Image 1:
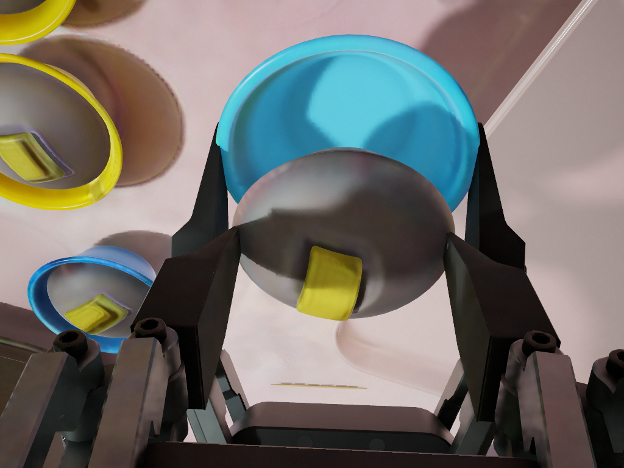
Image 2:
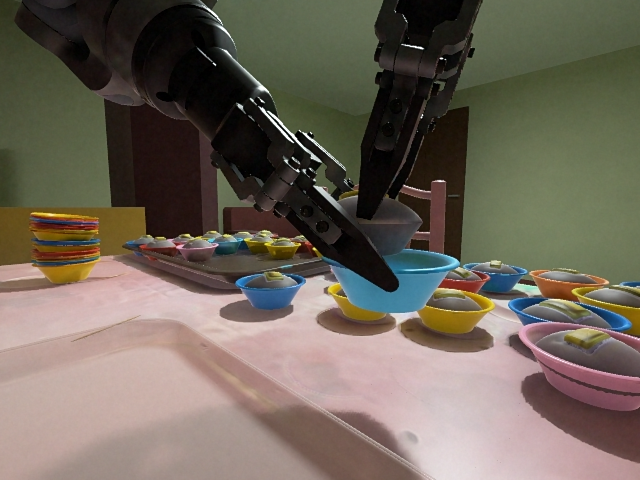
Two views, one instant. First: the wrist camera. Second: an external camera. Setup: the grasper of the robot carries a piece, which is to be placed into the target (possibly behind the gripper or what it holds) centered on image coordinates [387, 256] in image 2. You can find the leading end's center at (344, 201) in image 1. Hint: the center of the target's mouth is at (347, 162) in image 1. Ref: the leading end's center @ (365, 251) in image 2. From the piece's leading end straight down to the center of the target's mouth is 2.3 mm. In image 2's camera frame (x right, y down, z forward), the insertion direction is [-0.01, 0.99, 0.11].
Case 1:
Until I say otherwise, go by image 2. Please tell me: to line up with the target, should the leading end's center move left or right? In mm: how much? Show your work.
Leading end at (365, 251), target at (387, 256)
Gap along the axis ≈ 2.3 mm
Pushed straight in, it lands at (365, 255)
Its miss has a component of 22.3 px left
Scale that way ≈ 1.72 px/mm
Offset = 22.3 / 1.72 = 13.0 mm
=> Right, 13.0 mm
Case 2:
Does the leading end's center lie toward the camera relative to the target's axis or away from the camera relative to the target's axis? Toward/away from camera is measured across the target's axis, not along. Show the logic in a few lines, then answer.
Image 2: leading end at (365, 251), target at (387, 256)
Image 1: leading end at (344, 201), target at (347, 162)
Let g be the gap along the axis, d the offset away from image 2's camera, and s the offset to the right in image 2
s ≈ -13.0 mm
In image 2 it looks 2.5 mm out along the axis: 0.99 g + 0.16 d + 0.01 s = 2.5
In image 1 it looks -0.7 mm across the axis (right is positive): -0.99 d - 0.12 s = -0.7
Solving: g = 2.3 mm, d = 2.3 mm
=> Away
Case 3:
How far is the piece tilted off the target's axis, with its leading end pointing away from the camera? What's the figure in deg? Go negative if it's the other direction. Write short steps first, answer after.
If it were straight, the piece would be seen about 82° from end-on
It's seen about 82° from end-on
Its back end leans 82 - 82 = 0°
=> 0
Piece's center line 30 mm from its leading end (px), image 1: (342, 274)
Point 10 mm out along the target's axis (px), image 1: (347, 183)
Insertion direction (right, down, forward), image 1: [0.05, -0.69, 0.72]
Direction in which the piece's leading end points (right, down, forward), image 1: [0.06, -0.69, 0.72]
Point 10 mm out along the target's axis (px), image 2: (388, 239)
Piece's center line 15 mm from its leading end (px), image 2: (365, 226)
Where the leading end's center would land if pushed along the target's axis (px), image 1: (344, 196)
